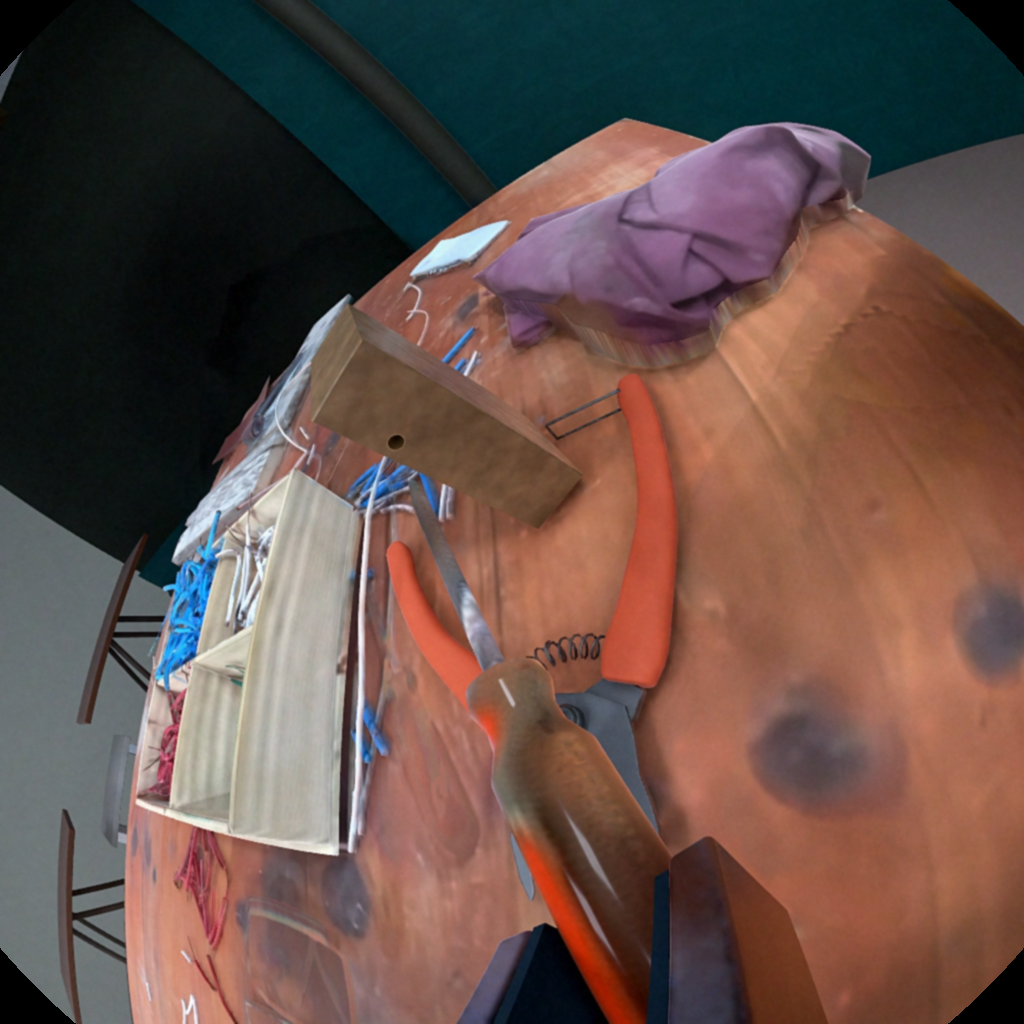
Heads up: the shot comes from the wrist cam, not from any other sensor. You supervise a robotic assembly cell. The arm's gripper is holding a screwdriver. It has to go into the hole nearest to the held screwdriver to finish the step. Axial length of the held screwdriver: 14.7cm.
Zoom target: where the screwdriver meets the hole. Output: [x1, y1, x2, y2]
[310, 410, 500, 600]
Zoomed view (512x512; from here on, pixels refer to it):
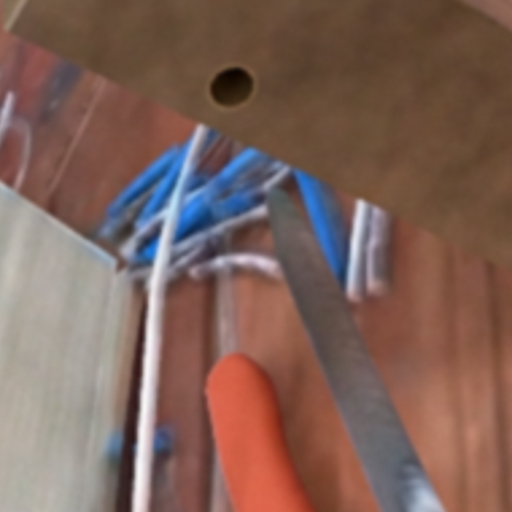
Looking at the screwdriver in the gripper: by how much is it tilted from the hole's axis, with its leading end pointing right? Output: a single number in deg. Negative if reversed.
-1
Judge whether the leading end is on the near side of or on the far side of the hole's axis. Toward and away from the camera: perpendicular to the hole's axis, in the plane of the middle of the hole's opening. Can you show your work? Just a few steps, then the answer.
Leading end at (276, 198), hole at (231, 87)
Gap along the axis ≈ 22.4 mm
Pushed straight in, it lands at (236, 99)
Its miss has a component of 12.7 px to the far side
Scale that way ≈ 7.51 px/mm
Offset = 12.7 / 7.51 = 1.7 mm
Final answer: far side
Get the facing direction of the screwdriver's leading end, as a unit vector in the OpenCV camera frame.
[-0.39, -0.55, 0.74]
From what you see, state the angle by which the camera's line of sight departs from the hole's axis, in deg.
28°
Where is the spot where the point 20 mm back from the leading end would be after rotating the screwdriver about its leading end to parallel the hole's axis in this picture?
(324, 314)
